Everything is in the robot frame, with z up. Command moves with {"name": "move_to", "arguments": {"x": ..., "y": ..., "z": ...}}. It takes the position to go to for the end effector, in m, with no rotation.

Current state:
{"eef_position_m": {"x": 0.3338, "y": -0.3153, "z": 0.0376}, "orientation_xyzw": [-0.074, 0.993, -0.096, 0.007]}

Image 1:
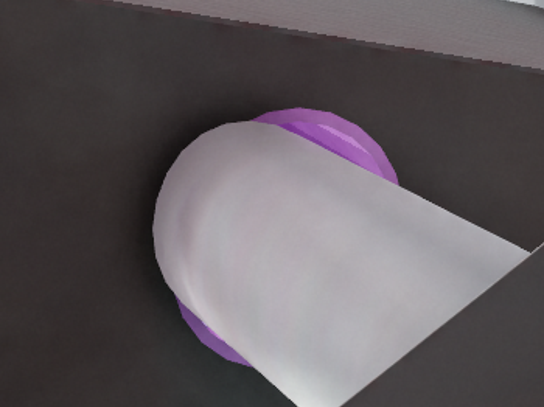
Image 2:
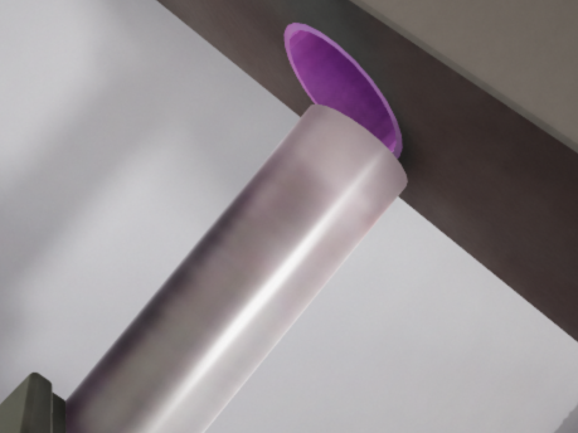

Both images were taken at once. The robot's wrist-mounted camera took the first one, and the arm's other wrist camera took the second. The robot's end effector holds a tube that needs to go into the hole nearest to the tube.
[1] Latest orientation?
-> [-0.074, 0.993, -0.096, 0.007]
